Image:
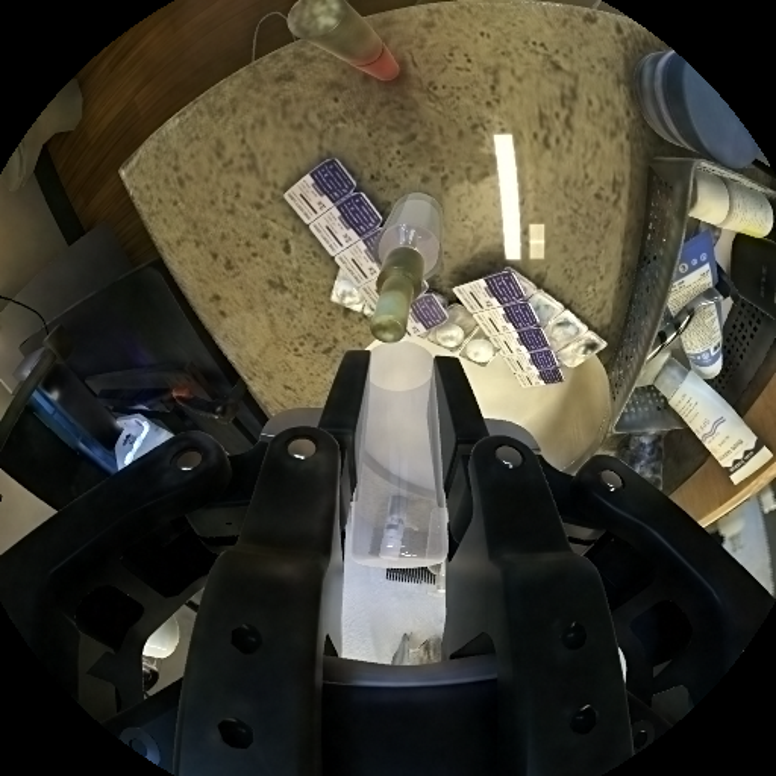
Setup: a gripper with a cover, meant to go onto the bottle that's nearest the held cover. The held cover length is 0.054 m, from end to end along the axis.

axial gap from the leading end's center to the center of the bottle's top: 14 mm
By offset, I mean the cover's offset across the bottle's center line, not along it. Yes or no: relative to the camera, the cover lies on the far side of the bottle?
Yes
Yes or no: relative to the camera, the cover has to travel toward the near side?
Yes
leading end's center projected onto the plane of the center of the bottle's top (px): (404, 337)
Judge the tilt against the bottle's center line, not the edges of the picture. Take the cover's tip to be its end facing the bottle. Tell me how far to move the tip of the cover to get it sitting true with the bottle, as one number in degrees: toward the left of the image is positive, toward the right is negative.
-8°
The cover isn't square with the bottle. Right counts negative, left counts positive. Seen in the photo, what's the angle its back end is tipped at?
-8°
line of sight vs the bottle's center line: 40 degrees
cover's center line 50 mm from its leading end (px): (398, 543)
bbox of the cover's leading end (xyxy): [362, 340, 434, 390]
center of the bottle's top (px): (387, 331)
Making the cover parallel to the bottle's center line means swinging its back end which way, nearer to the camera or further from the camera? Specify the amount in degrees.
further, 1 degree
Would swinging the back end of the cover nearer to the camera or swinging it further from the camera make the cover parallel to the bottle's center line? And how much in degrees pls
further, 1 degree
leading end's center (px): (398, 367)
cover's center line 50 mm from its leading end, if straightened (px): (363, 540)
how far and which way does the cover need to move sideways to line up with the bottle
6 mm left
